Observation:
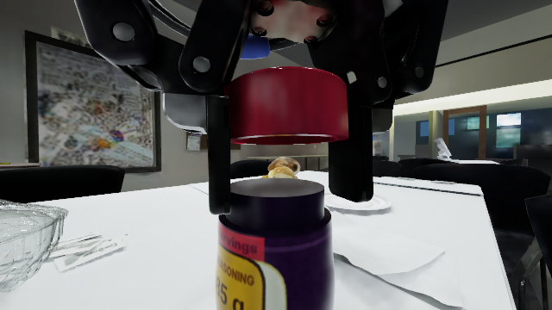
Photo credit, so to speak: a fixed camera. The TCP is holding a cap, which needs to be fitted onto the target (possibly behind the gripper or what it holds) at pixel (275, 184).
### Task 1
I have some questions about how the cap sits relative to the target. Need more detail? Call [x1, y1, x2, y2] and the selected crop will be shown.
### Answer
[220, 40, 410, 230]
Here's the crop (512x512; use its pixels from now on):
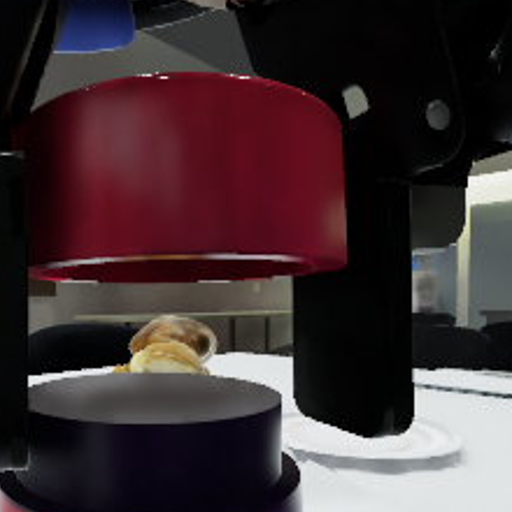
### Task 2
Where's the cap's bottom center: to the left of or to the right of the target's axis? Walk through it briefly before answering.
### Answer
Bottom at [176, 273], target at [148, 390]
Gap along the axis ≈ 19.1 mm
Pushed straight on, it lands at [176, 392]
Its miss has a component of 28.1 px right
Scale that way ≈ 6.18 px/mm
Offset = 28.1 / 6.18 = 4.5 mm
=> right
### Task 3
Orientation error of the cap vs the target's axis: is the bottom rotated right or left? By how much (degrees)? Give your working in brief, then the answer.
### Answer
Bottom at [176, 273]
20 mm back along its center line: [174, 149]
If it were straight, that would be at [176, 148]
The difference has a component of 2.2 px left
At about 6.27 px/mm, that's 2.2 / 6.27 = 0.4 mm
Its tail end leans asin(0.4 / 20) = 1° that way, so its bottom points right
=> 1 degree right
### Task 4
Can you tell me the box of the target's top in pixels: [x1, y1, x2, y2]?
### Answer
[16, 371, 281, 423]
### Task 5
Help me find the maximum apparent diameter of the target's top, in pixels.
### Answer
266
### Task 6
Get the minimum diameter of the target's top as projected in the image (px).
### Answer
52
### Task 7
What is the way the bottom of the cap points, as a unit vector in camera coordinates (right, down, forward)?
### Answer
[0.02, 1.00, -0.01]
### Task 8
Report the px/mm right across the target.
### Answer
6.1
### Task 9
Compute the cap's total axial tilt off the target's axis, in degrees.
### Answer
2
